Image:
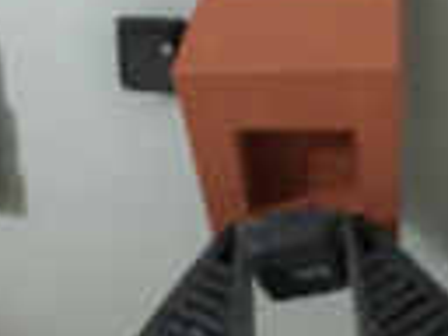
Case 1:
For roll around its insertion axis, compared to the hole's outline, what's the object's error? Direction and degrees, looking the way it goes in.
Counterclockwise 8°

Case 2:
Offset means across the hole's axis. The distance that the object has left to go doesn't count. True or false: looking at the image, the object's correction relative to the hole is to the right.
False

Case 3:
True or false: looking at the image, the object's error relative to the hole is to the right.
True

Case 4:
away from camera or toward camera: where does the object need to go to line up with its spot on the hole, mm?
toward camera, 10 mm

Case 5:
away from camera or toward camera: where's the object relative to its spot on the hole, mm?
away from camera, 10 mm

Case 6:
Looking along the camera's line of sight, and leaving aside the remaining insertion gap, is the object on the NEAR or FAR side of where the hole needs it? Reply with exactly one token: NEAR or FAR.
FAR

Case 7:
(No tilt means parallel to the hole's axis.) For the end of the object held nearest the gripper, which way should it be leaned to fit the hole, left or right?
left

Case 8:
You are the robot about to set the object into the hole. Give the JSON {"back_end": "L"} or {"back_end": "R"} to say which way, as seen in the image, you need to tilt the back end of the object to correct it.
{"back_end": "L"}

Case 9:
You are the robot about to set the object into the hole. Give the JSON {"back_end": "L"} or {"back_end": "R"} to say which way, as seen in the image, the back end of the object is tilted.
{"back_end": "R"}
